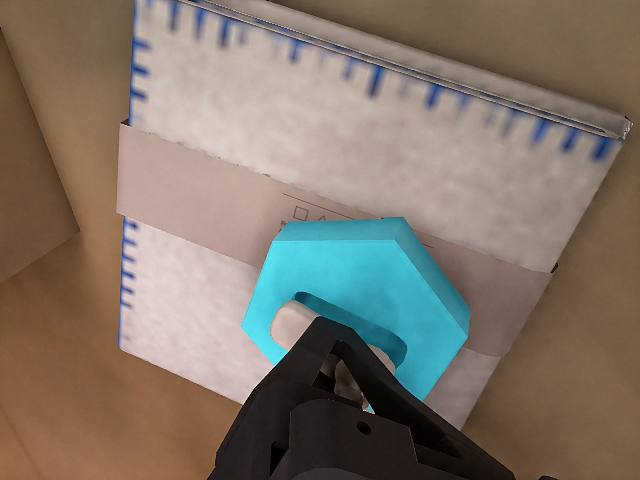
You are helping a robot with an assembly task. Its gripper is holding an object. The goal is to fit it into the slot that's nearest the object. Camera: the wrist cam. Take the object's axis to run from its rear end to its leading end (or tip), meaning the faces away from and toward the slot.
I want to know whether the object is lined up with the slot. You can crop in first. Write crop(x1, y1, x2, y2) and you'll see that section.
crop(220, 220, 480, 480)
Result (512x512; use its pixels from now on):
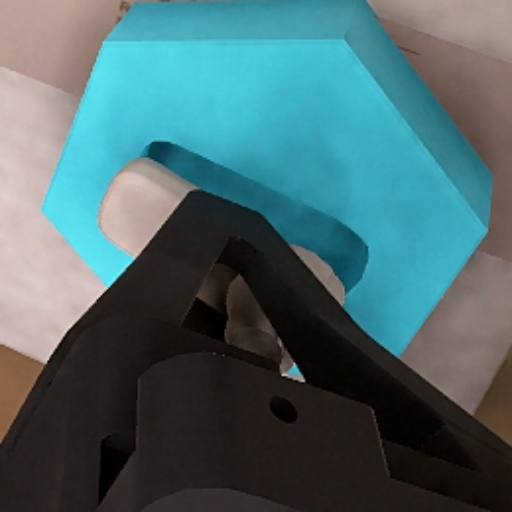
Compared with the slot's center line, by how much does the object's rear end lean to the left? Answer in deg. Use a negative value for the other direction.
8
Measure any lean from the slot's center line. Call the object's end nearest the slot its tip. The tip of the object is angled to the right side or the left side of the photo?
It is angled to the right side.
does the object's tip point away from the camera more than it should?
yes
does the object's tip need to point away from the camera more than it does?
no
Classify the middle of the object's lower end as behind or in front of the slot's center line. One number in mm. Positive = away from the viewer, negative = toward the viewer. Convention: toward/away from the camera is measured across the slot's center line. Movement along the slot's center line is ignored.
-0.3
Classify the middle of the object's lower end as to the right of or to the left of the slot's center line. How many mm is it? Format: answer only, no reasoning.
left, 1.6 mm
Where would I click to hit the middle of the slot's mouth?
x=247, y=221
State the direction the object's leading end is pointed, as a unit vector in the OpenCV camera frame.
[0.39, -0.35, 0.85]
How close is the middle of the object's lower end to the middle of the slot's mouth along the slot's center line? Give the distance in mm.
8.6 mm
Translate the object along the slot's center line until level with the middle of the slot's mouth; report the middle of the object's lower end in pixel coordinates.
x=239, y=217
